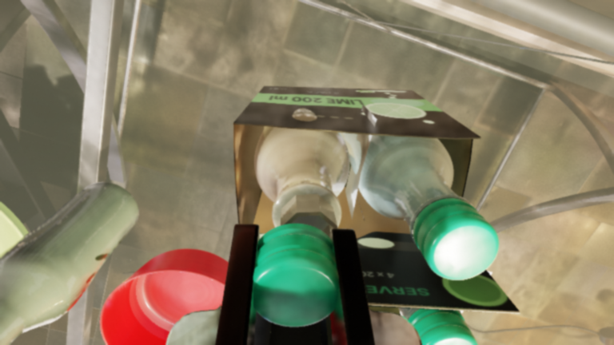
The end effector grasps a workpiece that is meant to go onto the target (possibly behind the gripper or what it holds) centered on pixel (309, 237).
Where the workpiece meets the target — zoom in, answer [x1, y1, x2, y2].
[240, 180, 380, 320]
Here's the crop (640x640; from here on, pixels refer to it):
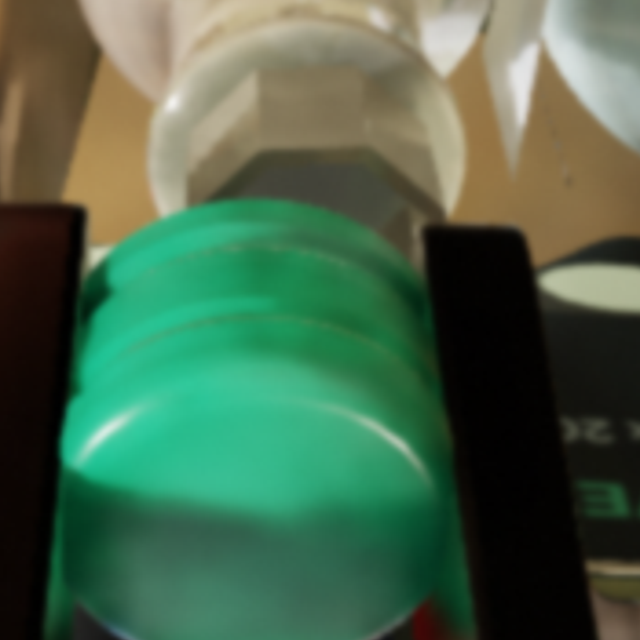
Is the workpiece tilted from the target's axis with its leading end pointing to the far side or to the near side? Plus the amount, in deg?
5° to the near side
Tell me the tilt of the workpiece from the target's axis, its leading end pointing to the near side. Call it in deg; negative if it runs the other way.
5
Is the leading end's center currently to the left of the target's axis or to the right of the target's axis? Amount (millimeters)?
4.9 mm left
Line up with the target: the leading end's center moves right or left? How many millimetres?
4.9 mm right
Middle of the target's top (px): (316, 261)
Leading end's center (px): (252, 348)
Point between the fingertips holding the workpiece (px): (250, 294)
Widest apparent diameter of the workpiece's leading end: 377 px
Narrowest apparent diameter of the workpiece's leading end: 292 px
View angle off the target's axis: 33°
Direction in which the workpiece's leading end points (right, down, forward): [-0.04, -0.46, 0.89]
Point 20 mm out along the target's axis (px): (333, 437)
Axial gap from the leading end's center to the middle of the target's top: 10.2 mm
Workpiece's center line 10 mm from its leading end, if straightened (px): (255, 445)
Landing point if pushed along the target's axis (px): (250, 266)
